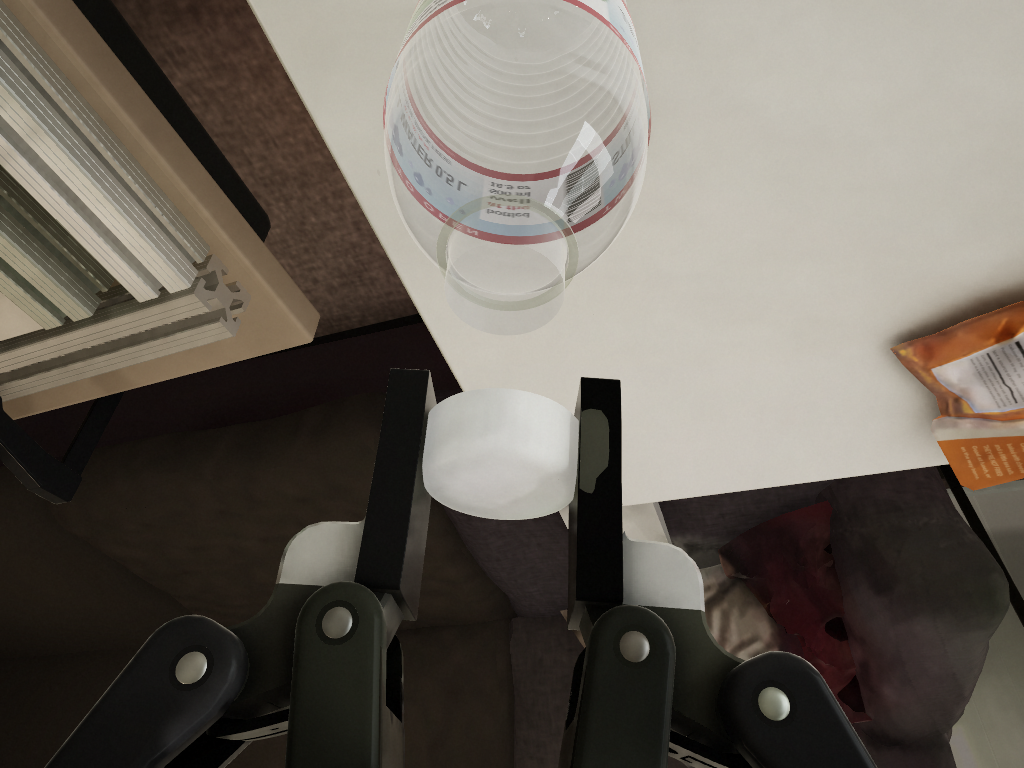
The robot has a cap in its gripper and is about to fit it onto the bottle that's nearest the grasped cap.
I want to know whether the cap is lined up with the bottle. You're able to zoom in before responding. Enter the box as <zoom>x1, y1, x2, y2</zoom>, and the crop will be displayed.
<zoom>330, 150, 780, 600</zoom>
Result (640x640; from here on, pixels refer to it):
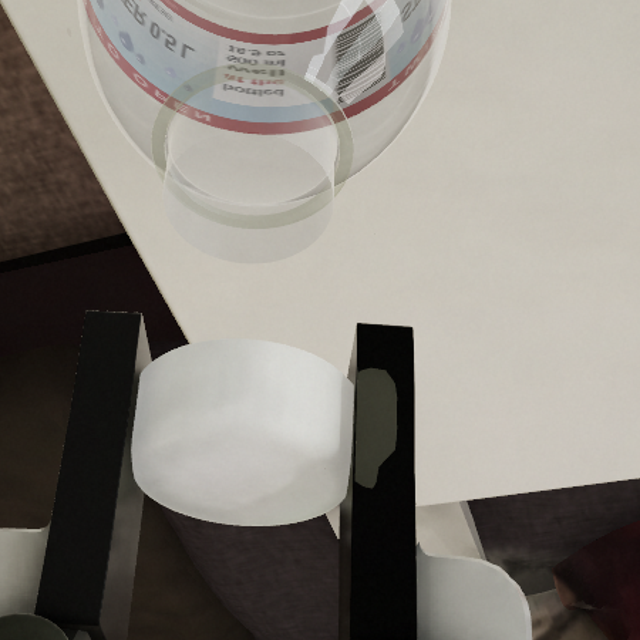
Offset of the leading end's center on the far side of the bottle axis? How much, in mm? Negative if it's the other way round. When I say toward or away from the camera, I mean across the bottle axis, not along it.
14.0
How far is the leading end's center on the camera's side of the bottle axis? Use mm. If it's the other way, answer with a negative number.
-14.0
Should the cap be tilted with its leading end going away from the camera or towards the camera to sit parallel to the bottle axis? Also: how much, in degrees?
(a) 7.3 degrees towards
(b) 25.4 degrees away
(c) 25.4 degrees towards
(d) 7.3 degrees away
d
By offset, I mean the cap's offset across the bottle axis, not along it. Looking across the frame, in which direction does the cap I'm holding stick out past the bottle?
To the right.
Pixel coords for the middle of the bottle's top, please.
(248, 202)
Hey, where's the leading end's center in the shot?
(247, 400)
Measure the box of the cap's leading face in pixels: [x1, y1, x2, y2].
[135, 336, 359, 452]
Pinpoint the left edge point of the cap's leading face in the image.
(135, 390)
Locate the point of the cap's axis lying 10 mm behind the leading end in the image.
(241, 471)
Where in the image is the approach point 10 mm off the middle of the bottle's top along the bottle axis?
(243, 255)
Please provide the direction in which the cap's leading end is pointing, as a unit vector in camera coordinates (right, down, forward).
[0.07, -0.82, 0.57]
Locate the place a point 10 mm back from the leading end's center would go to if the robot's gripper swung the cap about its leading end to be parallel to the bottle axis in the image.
(243, 466)
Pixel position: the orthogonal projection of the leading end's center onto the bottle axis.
(238, 324)
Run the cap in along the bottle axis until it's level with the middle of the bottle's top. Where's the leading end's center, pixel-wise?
(255, 279)
